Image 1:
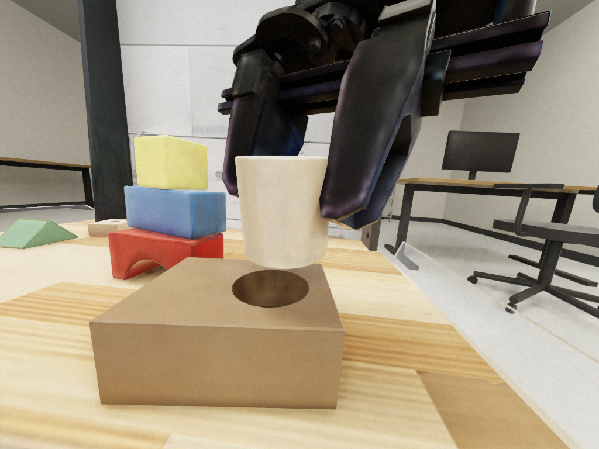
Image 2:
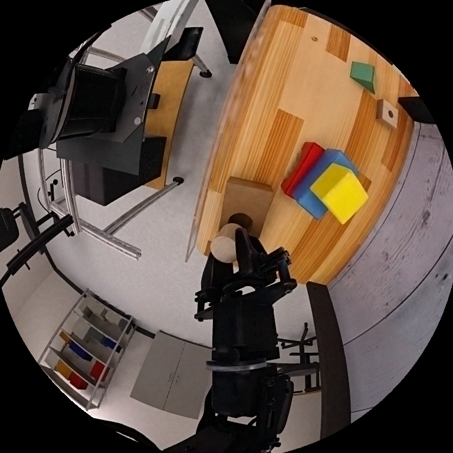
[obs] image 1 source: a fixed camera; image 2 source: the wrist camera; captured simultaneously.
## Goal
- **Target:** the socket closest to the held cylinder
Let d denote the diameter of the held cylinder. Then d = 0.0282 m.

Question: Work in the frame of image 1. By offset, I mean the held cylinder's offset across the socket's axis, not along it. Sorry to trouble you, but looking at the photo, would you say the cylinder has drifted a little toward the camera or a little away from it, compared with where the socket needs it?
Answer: toward
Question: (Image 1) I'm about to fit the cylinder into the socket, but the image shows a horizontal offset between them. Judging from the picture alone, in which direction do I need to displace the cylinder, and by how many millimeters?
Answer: Left, 5 mm.
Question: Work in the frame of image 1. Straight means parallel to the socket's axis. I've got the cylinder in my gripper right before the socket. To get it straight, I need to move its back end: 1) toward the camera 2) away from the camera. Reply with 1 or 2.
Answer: 2
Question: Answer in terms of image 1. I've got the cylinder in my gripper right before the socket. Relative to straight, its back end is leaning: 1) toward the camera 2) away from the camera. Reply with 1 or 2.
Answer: 1
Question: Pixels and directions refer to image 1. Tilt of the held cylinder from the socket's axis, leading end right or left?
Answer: right
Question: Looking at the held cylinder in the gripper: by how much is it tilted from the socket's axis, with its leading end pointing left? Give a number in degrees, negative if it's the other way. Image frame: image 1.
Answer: -4
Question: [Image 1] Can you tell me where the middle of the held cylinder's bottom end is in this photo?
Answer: (286, 247)
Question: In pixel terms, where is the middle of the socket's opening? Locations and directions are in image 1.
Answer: (271, 285)
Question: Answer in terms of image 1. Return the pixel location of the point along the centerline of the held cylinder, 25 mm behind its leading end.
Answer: (284, 173)
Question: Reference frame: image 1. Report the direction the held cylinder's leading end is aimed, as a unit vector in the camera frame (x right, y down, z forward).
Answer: [-0.01, 0.94, 0.34]
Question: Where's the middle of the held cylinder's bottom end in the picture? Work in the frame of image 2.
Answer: (233, 235)
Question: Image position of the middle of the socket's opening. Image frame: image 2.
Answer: (240, 224)
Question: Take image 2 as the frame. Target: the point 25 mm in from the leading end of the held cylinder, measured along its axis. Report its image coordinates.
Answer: (226, 247)
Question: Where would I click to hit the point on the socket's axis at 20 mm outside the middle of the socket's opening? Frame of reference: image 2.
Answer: (238, 234)
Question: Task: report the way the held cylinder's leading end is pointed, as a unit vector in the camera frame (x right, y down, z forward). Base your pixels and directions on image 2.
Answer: [0.30, -0.40, 0.86]
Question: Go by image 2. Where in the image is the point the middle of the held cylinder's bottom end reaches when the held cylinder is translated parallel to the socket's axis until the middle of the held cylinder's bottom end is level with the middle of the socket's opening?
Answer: (235, 227)
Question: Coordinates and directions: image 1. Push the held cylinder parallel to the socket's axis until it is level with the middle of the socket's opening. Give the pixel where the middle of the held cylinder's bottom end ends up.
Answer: (283, 291)
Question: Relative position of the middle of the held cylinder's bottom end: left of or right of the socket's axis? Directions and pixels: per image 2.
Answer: left
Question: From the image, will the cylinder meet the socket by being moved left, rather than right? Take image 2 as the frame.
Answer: No
